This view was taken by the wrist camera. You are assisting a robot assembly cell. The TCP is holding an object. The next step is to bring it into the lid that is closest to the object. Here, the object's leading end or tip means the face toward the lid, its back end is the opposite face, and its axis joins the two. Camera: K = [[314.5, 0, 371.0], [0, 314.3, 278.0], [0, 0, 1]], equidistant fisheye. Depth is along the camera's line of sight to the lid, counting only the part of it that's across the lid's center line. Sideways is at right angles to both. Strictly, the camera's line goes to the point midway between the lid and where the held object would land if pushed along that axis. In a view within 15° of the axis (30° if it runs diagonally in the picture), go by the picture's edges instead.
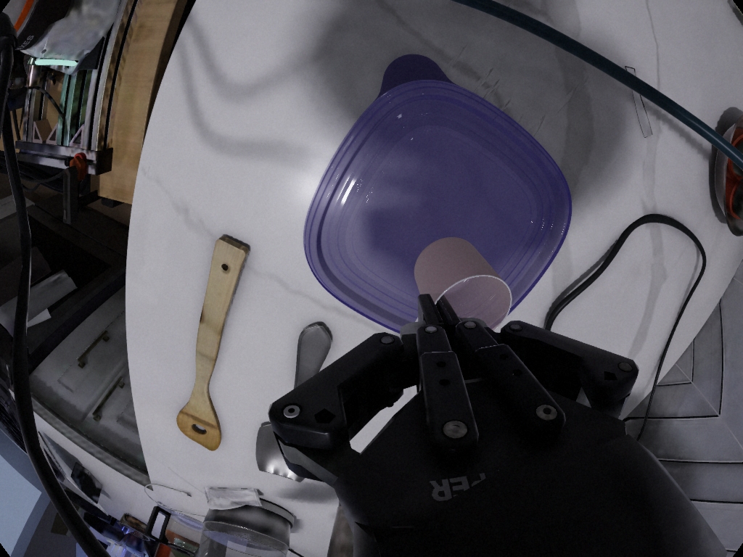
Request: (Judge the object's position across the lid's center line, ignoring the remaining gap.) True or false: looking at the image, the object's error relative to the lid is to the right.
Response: False

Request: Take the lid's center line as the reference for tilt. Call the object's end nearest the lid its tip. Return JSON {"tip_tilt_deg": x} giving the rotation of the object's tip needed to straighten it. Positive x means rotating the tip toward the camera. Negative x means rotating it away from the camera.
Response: {"tip_tilt_deg": -10}

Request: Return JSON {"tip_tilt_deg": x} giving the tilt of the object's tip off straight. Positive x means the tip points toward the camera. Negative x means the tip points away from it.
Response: {"tip_tilt_deg": 10}

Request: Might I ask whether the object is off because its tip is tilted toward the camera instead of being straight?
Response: Yes

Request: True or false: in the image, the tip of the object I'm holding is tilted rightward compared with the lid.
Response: False

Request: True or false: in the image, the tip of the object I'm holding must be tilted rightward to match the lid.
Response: True

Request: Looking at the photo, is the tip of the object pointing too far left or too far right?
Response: It's pointing too far left.

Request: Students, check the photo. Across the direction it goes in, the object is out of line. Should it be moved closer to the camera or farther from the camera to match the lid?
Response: Closer
